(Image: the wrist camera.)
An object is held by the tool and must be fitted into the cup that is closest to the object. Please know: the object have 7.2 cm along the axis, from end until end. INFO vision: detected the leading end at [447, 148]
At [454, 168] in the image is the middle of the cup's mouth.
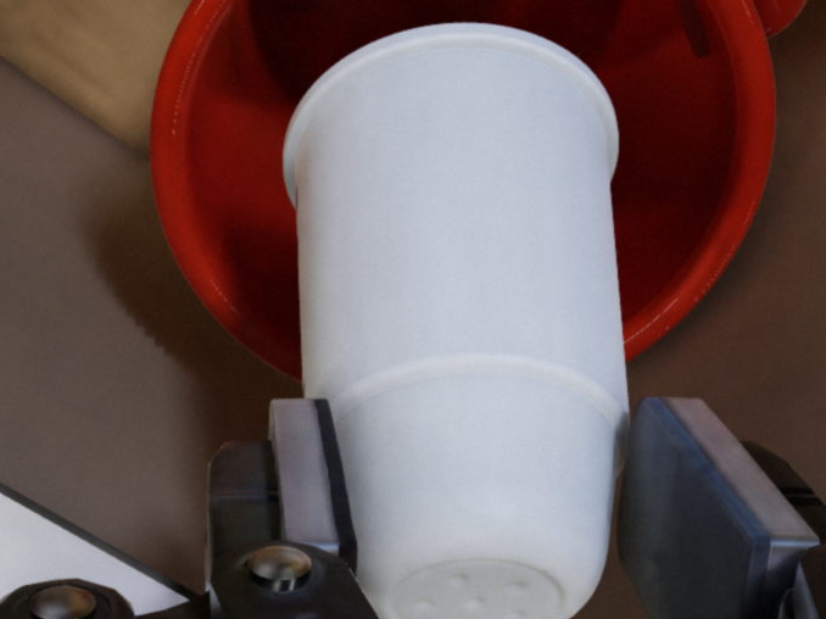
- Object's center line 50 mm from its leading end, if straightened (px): [469, 344]
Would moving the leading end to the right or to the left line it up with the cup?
Right
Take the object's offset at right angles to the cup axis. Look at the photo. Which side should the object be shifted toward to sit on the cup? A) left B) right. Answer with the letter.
B
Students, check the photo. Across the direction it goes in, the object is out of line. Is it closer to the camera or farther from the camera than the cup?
Closer
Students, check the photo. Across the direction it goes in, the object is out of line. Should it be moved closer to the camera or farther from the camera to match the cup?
Farther
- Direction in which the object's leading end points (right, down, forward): [0.05, -0.83, 0.56]
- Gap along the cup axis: 0.9 cm
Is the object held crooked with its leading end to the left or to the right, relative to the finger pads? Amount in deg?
Right, 4°
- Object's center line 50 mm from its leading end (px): [463, 442]
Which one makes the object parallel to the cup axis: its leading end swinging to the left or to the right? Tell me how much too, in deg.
Left, 2°
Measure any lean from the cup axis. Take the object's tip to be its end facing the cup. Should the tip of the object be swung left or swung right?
It should be swung left.
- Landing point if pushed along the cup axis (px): [444, 122]
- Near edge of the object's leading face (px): [429, 17]
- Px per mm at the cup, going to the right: 7.0
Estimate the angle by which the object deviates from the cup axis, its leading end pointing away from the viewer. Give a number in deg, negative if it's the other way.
-18
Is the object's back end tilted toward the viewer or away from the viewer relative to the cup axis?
Away
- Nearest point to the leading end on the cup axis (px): [458, 196]
